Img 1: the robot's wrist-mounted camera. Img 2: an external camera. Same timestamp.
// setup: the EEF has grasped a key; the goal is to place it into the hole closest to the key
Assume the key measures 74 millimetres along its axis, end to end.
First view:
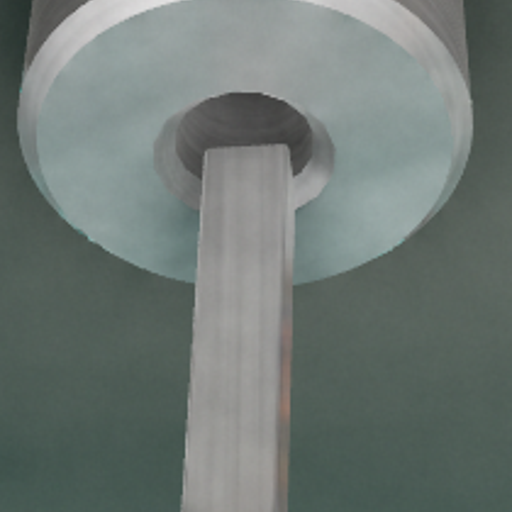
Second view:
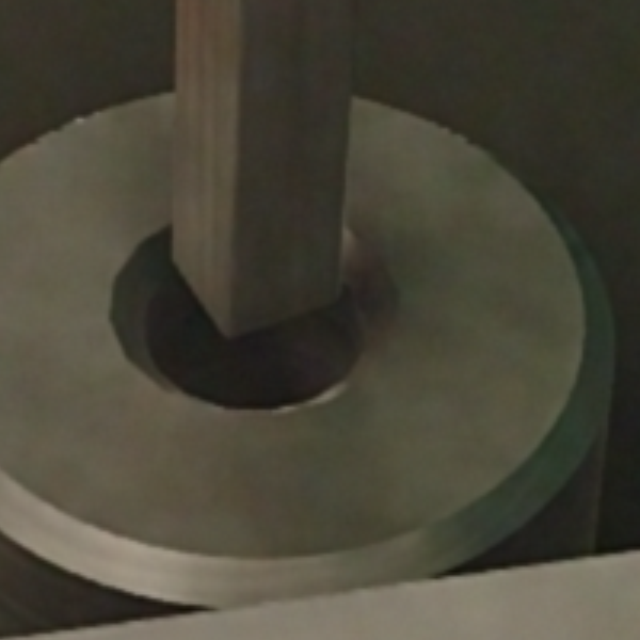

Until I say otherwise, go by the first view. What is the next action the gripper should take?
It's lined up and straight, so push it straight in.
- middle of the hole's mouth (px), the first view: (243, 158)
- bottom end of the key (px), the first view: (250, 170)
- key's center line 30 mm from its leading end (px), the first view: (239, 435)
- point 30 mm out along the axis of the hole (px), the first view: (236, 418)
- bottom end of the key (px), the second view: (255, 282)
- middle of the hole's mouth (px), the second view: (254, 305)
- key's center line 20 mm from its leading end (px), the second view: (265, 38)
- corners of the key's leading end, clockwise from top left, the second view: (167, 260), (283, 221), (344, 305), (226, 347)
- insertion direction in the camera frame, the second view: [0.02, 0.74, 0.67]
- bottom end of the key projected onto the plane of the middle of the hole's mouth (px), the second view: (255, 297)
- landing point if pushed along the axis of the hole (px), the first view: (251, 161)
